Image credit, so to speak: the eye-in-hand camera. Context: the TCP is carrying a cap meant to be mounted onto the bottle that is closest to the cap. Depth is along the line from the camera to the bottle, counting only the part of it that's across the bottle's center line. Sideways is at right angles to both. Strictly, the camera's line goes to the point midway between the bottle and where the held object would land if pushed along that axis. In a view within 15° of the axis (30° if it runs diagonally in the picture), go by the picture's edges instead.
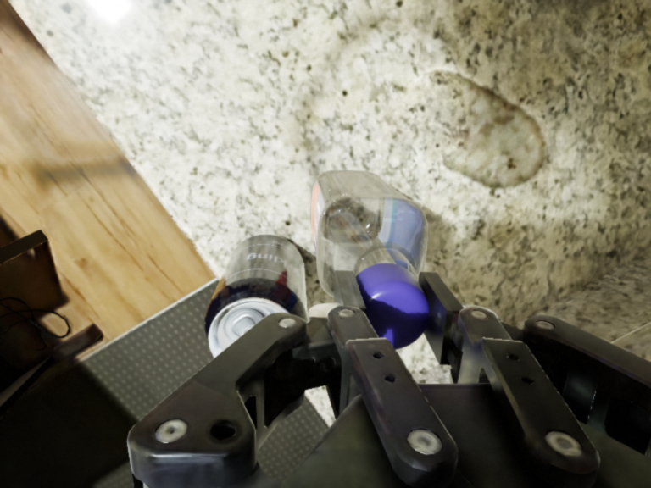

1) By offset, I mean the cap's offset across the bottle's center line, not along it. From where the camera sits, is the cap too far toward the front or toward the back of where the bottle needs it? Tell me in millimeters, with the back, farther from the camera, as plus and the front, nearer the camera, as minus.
-3 mm
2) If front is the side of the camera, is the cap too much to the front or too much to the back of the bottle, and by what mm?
Too much to the front, 3 mm.
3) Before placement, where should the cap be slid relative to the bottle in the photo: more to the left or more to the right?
It should be slid more to the right.
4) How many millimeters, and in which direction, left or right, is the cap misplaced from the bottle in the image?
6 mm, left
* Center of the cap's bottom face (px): [383, 296]
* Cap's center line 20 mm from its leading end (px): [393, 321]
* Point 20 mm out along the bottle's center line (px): [402, 304]
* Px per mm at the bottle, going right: 2.2
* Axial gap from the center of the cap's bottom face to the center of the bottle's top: 12 mm
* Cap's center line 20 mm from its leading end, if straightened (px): [393, 318]
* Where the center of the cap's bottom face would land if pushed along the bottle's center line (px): [377, 285]
